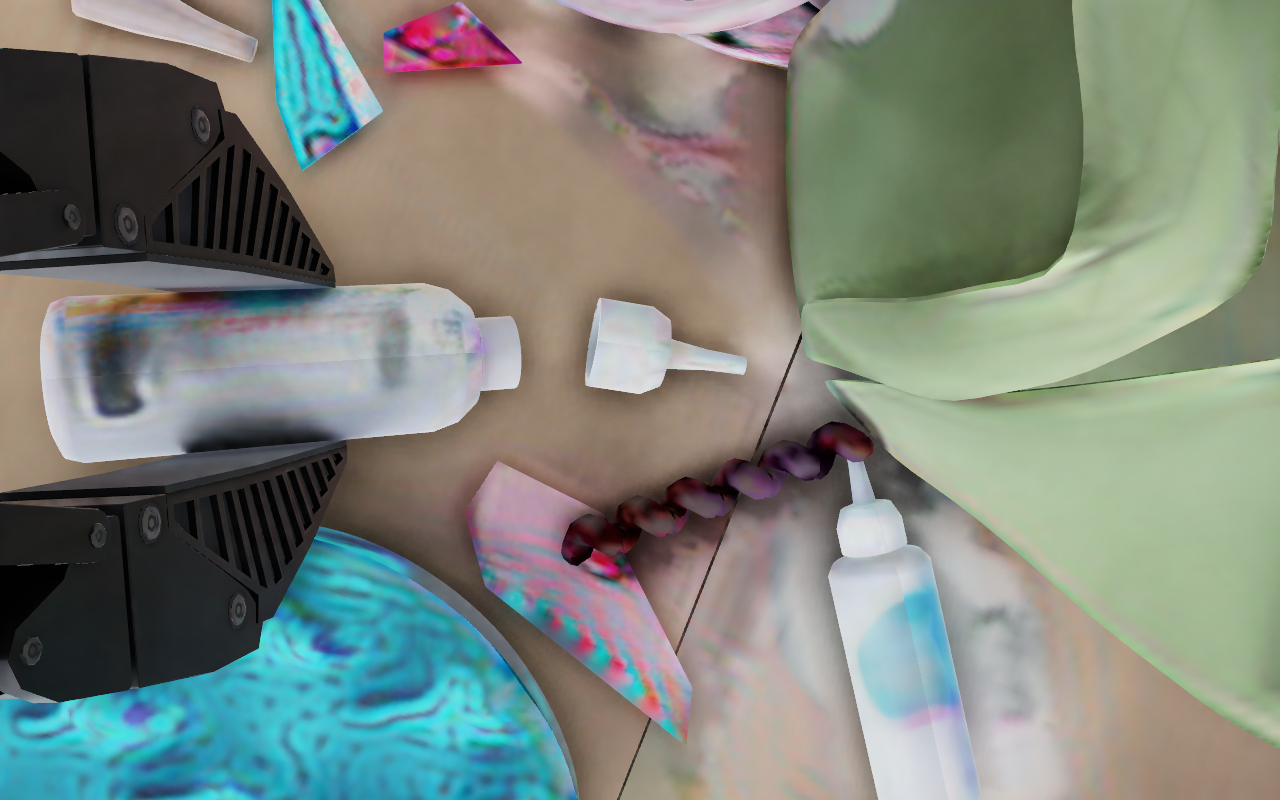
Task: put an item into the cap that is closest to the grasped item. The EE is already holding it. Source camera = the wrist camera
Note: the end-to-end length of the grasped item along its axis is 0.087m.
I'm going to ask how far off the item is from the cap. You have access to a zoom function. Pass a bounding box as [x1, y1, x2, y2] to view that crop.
[200, 20, 710, 530]
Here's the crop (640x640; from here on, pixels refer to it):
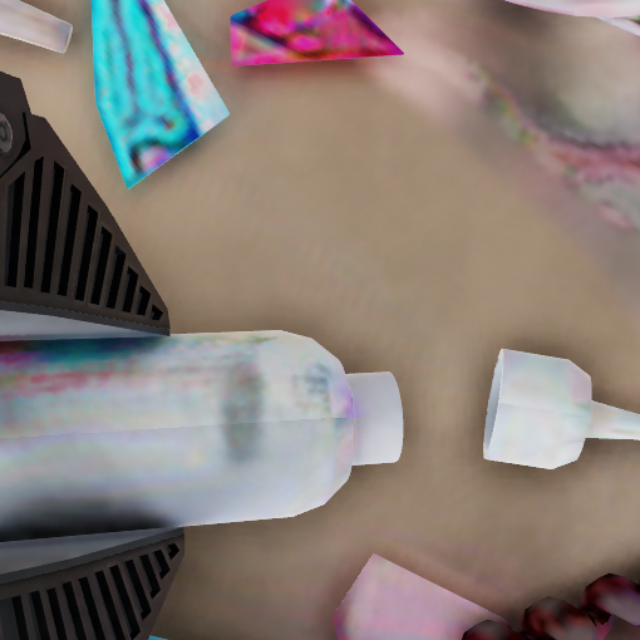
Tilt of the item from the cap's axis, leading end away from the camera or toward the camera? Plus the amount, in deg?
Away, 13°
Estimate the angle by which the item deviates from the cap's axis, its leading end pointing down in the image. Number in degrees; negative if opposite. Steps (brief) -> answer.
Leading end at (391, 417)
50 mm back along its center line: (81, 436)
If it were straight, that would be at (89, 370)
The difference has a component of 64.8 px down in the image
At about 6.2 px/mm, that's 64.8 / 6.2 = 10.5 mm
Its back end leans asin(10.5 / 50) = 12° that way, so its leading end points up in the image
Answer: -12
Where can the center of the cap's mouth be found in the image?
(493, 403)
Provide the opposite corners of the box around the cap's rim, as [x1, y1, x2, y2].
[485, 357, 502, 450]
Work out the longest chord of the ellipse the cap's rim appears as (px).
94 px
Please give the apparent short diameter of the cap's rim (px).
9 px
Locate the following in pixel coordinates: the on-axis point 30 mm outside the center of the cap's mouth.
(323, 376)
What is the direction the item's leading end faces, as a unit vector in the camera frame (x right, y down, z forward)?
[0.93, -0.08, 0.36]
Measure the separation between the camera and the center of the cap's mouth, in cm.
22.9 cm
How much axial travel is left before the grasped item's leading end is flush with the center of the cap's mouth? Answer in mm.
17.5 mm
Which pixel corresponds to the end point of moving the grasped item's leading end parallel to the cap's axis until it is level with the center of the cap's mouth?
(492, 432)
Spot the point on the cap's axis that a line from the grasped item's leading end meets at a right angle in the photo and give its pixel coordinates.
(395, 388)
